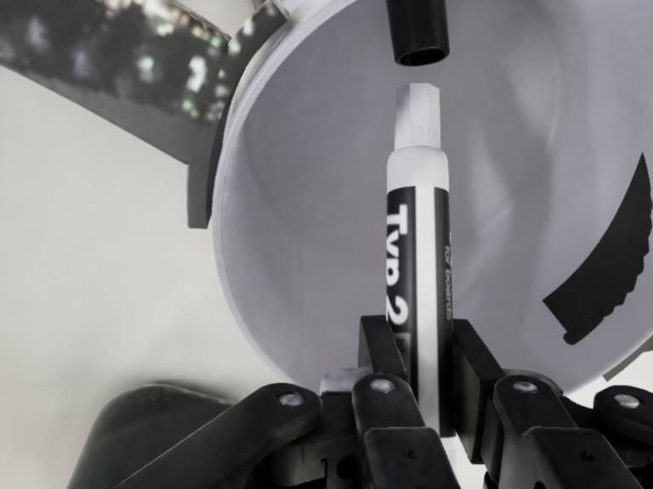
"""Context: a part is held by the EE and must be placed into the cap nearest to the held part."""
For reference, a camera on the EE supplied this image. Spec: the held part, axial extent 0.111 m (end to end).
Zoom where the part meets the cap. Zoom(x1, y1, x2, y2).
zoom(290, 40, 540, 290)
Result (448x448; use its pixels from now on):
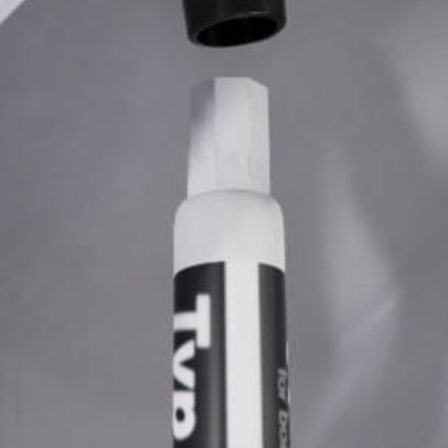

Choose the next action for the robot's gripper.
Tilt the part's tail end 5.0° right and 10.0° to the far side, pivoting on its leading end. Move the part 2.7 mm right and 4.1 mm to the far side. Then slide it straight in.
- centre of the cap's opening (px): (237, 32)
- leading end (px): (226, 95)
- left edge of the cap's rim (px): (196, 38)
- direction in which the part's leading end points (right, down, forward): [0.02, -0.98, 0.21]
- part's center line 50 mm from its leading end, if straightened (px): (261, 405)
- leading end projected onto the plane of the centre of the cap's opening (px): (219, 26)
